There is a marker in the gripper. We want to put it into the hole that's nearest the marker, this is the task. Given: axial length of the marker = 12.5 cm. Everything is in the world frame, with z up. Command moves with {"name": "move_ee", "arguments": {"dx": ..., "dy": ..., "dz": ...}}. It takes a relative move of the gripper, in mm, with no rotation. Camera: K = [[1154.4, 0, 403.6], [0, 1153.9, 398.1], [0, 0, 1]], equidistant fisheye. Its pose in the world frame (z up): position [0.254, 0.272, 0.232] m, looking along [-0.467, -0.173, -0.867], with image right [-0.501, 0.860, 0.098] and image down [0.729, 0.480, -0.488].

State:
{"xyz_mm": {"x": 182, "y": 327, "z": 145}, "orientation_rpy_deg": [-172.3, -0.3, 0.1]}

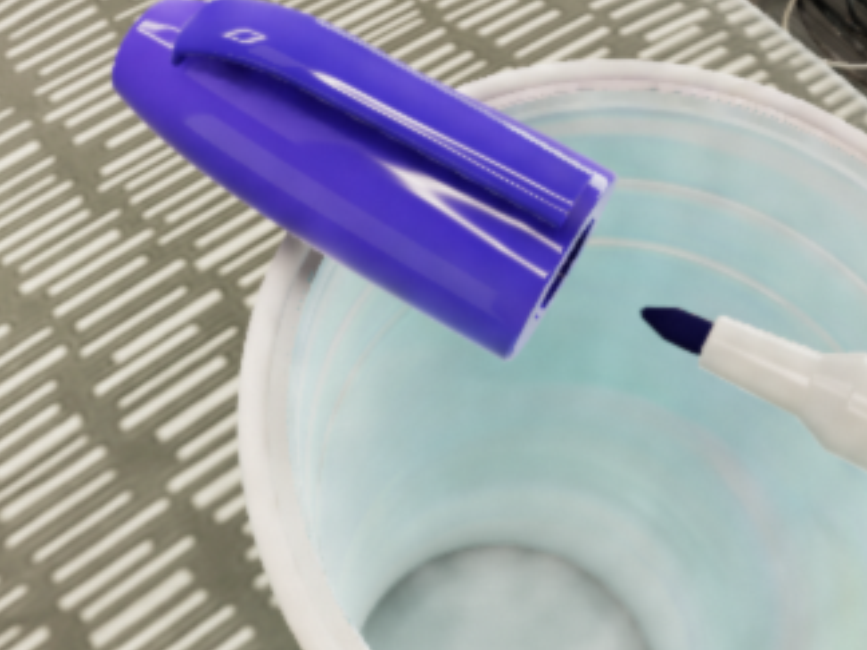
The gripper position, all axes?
{"x": 182, "y": 327, "z": 145}
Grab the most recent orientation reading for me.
[-172.3, -0.3, 0.1]
